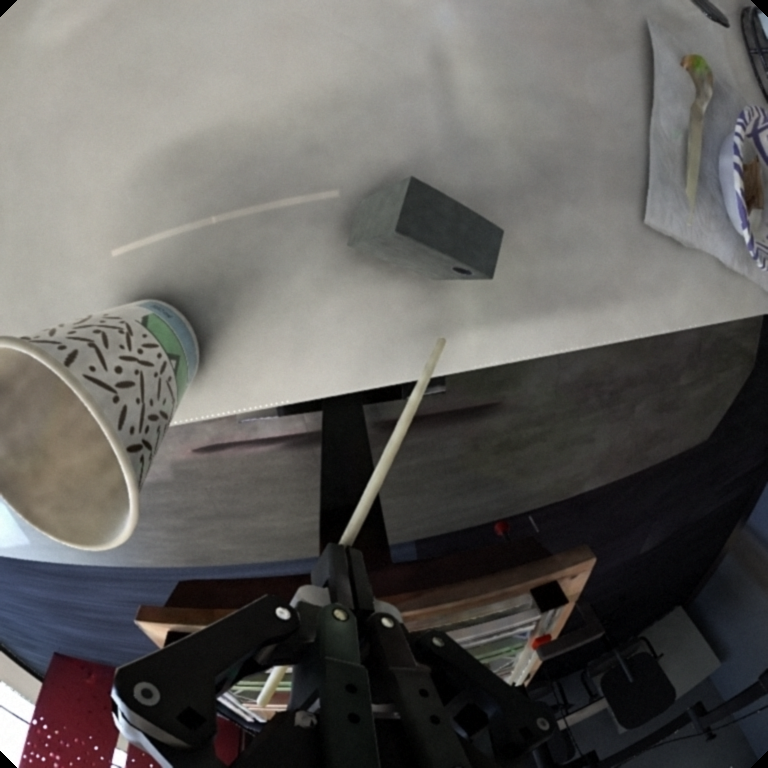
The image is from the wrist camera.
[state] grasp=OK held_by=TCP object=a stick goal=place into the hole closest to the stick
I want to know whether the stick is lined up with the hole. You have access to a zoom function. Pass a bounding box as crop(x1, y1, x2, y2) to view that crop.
crop(350, 210, 520, 380)
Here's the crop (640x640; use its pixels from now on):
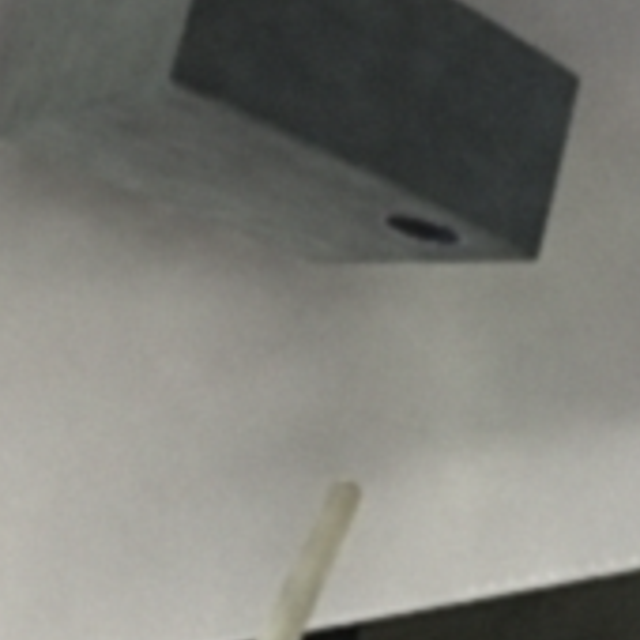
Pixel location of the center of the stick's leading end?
(349, 484)
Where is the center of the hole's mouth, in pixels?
(422, 230)
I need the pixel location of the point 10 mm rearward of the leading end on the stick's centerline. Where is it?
(312, 567)
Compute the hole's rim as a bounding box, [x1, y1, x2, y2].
[384, 215, 461, 244]
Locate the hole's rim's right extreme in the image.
(461, 240)
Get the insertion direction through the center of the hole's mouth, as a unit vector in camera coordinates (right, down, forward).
[0.27, -0.96, -0.10]
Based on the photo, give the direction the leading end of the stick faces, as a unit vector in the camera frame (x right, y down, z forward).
[0.43, -0.90, 0.04]
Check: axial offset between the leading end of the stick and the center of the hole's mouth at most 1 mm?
no
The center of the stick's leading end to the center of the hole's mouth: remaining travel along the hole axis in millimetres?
29.2 mm
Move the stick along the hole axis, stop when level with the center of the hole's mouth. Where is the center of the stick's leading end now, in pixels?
(417, 232)
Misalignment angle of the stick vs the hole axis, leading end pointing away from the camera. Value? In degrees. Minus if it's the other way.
9.3
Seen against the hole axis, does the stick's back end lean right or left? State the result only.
left
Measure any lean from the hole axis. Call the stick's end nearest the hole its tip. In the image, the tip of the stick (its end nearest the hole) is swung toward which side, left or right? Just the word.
right
